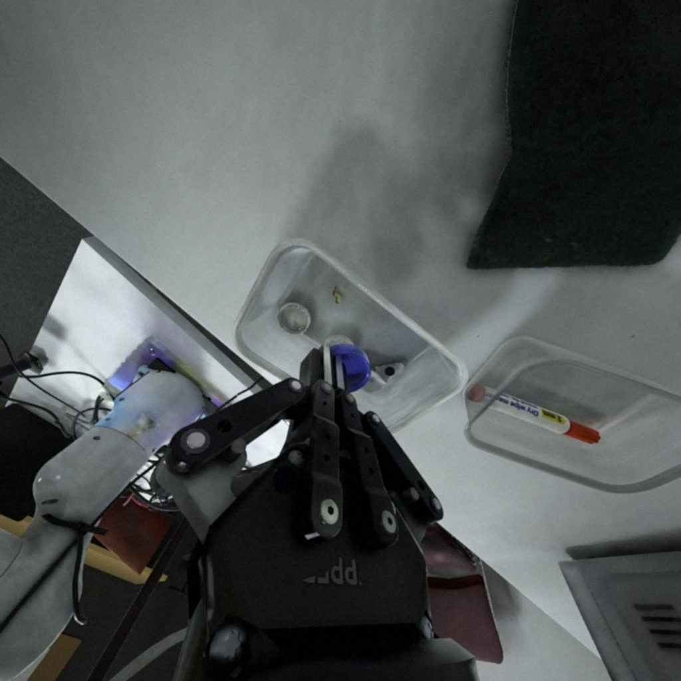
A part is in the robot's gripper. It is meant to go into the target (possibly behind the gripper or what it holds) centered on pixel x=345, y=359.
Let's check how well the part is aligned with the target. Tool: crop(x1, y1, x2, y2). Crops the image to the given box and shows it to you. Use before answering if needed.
crop(140, 90, 550, 500)
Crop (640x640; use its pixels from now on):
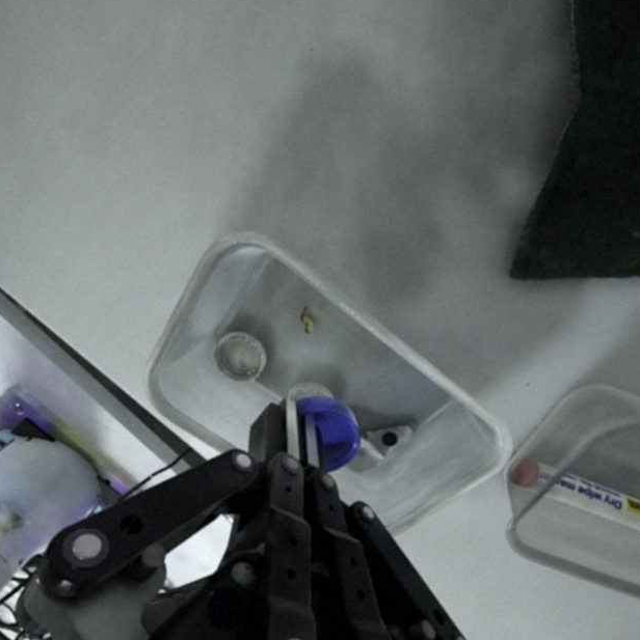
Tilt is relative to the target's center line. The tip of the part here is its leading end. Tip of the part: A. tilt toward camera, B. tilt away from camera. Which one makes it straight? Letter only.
B
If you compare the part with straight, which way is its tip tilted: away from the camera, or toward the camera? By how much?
Toward the camera, 2 degrees
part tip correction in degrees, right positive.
14
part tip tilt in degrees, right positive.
-14
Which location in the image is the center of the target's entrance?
[320, 421]
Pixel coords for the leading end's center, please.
[315, 428]
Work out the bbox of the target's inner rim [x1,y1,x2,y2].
[136, 217, 526, 546]
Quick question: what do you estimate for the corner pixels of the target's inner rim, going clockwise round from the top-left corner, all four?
[231, 217], [526, 449], [374, 546], [136, 396]
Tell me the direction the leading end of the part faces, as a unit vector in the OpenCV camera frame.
[-0.07, -0.58, 0.81]
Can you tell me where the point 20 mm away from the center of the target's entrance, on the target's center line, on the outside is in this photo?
[313, 447]
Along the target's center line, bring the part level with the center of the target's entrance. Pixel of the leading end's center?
[317, 419]
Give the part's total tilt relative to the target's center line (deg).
14°
